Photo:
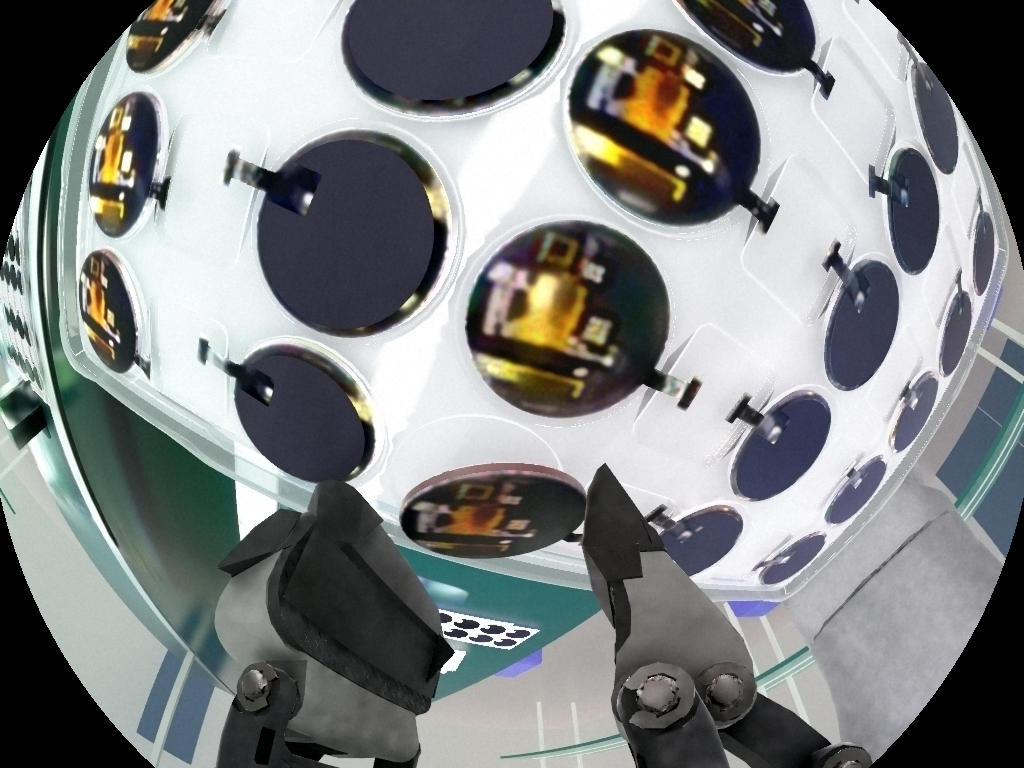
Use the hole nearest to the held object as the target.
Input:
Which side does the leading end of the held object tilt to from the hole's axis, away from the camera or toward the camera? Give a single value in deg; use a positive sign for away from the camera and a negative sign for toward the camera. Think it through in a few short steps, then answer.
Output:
If it were straight, the held object would be seen about 49° from end-on
It's seen about 63° from end-on
Its rear end leans 63 - 49 = 14° away from the camera, so its leading end points toward the camera
Answer: -14
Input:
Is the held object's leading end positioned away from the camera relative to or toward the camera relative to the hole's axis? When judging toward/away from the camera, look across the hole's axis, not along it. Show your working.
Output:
Leading end at (494, 514), hole at (475, 490)
Gap along the axis ≈ 12.2 mm
Pushed straight in, it lands at (494, 481)
Its miss has a component of 10.3 px toward the camera
Scale that way ≈ 2.6 px/mm
Offset = 10.3 / 2.6 = 4.0 mm
Answer: toward
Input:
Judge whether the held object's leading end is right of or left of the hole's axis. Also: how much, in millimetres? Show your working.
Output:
Leading end at (494, 514), hole at (475, 490)
Gap along the axis ≈ 12.2 mm
Pushed straight in, it lands at (494, 481)
Its miss has a component of 18.4 px right
Scale that way ≈ 3.66 px/mm
Offset = 18.4 / 3.66 = 5.0 mm
Answer: 5.0 mm right
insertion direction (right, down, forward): [-0.03, -0.47, 0.88]
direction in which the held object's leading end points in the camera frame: [-0.12, -0.66, 0.74]
